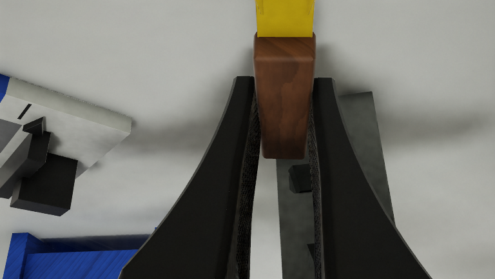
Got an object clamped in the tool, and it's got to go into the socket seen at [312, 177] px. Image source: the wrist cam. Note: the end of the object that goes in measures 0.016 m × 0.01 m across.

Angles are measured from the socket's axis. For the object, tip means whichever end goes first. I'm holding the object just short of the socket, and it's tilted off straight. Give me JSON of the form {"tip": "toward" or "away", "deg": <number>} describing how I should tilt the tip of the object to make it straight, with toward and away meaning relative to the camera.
{"tip": "toward", "deg": 3}

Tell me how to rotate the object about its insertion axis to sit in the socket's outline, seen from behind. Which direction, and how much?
Counterclockwise, 5 degrees

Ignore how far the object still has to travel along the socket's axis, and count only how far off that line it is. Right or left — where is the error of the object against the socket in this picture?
Left

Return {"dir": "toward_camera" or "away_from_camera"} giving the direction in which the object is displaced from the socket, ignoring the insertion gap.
{"dir": "away_from_camera"}

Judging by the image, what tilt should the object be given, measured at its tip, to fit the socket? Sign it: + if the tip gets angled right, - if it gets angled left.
8°

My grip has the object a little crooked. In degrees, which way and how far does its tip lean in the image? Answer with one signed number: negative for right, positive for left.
8°
